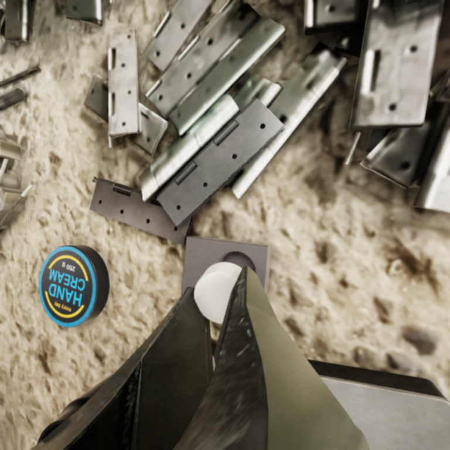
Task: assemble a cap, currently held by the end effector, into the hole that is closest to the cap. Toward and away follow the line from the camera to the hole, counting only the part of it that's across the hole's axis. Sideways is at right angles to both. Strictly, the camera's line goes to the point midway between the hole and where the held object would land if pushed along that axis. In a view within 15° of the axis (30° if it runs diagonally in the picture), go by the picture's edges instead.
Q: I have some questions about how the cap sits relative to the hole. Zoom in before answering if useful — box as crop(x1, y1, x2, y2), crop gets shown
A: crop(180, 210, 310, 340)
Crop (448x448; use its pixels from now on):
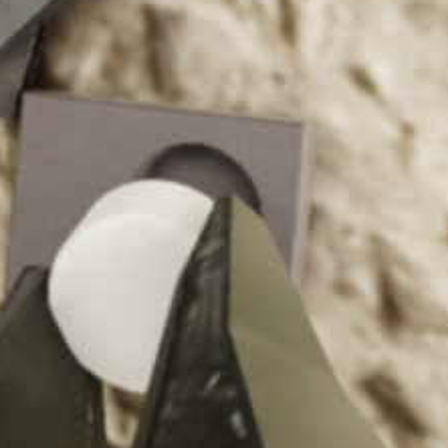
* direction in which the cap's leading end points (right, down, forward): [0.22, -0.21, 0.95]

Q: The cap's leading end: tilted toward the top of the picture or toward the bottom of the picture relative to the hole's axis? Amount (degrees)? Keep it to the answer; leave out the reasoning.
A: up, 15°

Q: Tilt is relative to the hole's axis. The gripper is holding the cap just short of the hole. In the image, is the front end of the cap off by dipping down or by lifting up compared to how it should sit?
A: up
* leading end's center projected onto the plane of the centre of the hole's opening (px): (230, 217)
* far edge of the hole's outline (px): (134, 248)

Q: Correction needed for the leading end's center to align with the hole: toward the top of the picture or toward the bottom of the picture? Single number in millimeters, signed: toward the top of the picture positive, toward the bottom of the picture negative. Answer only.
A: 5
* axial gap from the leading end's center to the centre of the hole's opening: 48 mm

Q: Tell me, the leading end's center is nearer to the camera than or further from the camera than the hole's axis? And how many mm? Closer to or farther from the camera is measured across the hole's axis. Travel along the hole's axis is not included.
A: nearer, 8 mm
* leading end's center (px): (161, 262)
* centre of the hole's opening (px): (191, 214)
